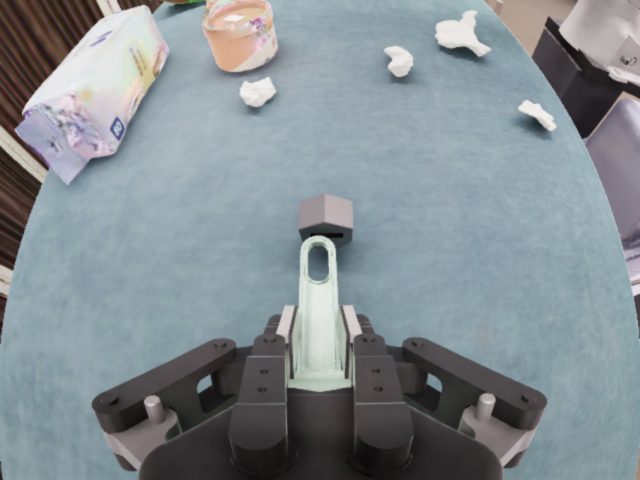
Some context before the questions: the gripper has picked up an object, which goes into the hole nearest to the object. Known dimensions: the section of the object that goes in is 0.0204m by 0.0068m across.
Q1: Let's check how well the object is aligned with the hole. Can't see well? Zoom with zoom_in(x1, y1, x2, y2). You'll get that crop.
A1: zoom_in(210, 180, 380, 350)
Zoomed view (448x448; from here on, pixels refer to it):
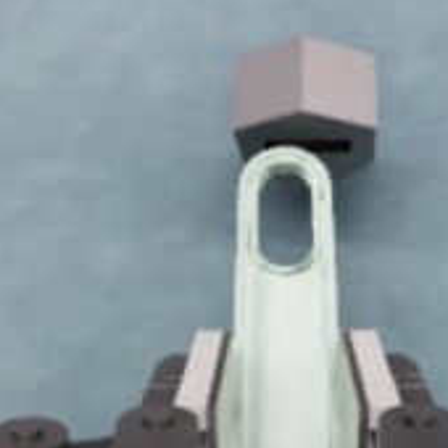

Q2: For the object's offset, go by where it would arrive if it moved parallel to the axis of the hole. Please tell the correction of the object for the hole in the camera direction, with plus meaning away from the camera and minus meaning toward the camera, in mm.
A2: +5.7 mm

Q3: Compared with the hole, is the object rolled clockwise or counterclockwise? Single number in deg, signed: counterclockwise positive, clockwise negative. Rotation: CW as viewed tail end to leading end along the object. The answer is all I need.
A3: -4.3

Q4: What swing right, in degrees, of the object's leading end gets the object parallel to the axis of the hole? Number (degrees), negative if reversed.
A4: 1.1

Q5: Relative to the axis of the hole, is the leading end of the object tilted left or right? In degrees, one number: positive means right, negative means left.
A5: -1.1

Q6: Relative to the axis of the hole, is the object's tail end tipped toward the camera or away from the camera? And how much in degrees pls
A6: toward, 5.6°
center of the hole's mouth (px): [306, 146]
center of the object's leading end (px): [284, 152]
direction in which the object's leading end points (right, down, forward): [-0.01, -0.88, 0.48]
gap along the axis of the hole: 3.9 mm
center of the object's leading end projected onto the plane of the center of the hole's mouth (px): [285, 136]
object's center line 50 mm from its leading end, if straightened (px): [281, 370]
